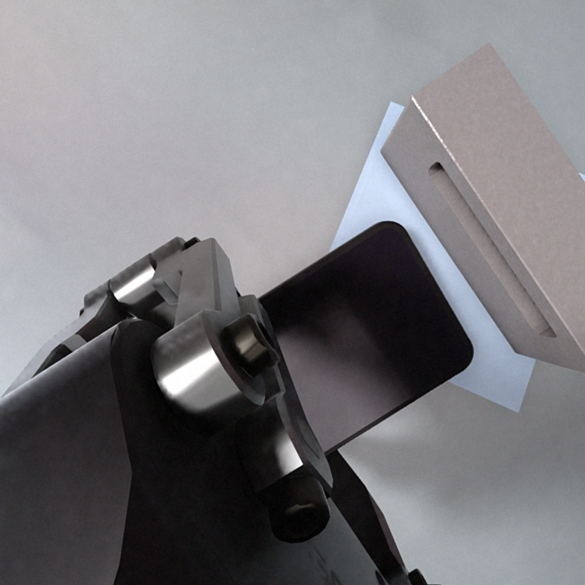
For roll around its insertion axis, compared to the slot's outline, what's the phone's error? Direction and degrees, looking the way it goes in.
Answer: Clockwise 6°
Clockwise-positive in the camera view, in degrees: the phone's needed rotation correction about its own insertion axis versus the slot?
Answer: -6°
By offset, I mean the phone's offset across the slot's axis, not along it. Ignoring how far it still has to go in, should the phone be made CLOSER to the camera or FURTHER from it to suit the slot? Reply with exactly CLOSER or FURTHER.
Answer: CLOSER
